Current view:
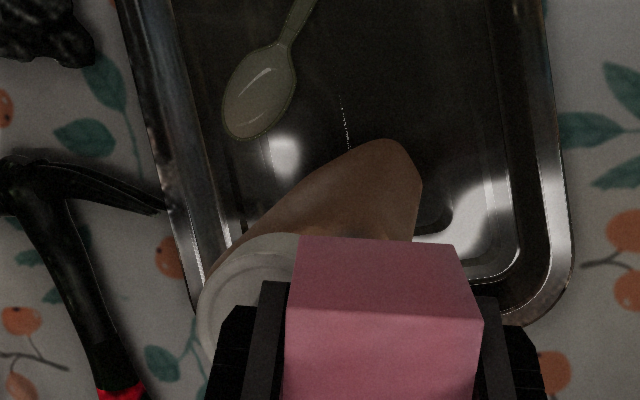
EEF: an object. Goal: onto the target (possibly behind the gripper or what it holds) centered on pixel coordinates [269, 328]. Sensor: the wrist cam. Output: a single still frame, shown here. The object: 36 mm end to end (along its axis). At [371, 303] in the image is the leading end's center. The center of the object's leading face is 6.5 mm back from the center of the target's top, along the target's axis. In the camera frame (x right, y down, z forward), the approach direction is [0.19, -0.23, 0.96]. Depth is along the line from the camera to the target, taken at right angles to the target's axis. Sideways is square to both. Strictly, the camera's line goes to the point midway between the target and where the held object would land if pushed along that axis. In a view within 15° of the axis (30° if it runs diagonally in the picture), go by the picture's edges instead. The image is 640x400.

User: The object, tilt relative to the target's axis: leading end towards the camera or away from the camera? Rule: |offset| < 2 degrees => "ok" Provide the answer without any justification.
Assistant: ok
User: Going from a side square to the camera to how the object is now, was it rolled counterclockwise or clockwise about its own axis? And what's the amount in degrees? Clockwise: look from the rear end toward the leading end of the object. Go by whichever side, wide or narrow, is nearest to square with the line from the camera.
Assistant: clockwise, 8 degrees
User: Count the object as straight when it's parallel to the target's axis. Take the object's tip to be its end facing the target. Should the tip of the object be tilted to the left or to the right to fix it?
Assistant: The tip should be tilted to the right.
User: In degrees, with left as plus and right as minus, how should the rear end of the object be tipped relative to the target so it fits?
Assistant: +10°
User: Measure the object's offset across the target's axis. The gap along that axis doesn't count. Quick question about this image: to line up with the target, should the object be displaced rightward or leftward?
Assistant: It should be displaced leftward.
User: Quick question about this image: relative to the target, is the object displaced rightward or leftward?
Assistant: It's displaced rightward.
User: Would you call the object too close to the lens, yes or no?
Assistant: Yes
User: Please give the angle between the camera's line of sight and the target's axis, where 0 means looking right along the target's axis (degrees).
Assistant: 28 degrees
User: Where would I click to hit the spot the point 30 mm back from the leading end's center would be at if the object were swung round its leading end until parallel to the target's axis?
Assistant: [354, 361]
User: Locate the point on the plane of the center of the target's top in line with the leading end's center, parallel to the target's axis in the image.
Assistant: [374, 293]
